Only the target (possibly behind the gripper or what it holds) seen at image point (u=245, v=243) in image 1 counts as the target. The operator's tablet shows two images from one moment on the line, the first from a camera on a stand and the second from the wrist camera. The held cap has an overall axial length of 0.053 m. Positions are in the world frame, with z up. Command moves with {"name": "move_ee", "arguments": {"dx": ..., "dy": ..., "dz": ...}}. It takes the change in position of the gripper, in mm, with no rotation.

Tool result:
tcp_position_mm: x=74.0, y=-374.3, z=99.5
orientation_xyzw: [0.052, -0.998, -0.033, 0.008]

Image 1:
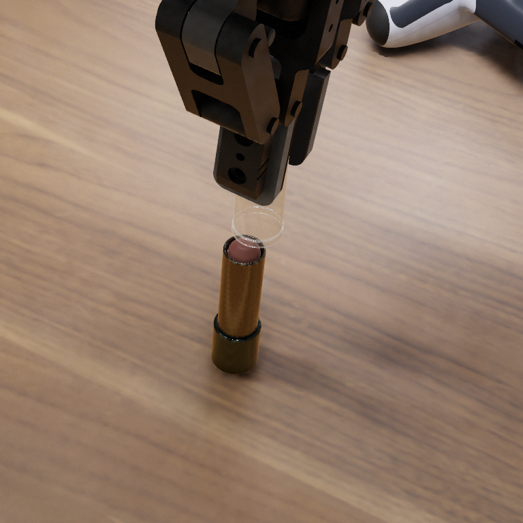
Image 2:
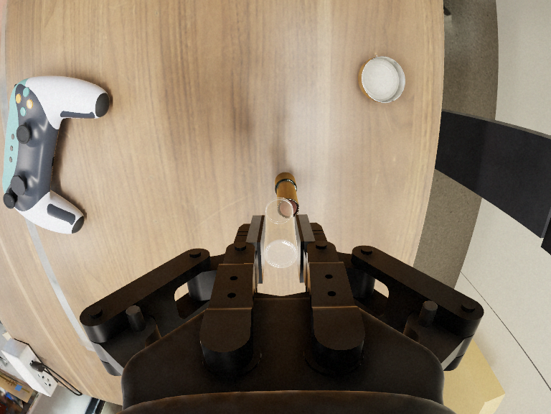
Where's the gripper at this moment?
x=74.0, y=-374.3, z=99.5

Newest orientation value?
[0.052, -0.998, -0.033, 0.008]

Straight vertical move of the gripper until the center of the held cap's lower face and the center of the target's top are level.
{"name": "move_ee", "arguments": {"dx": 0.0, "dy": 0.0, "dz": -1.8}}
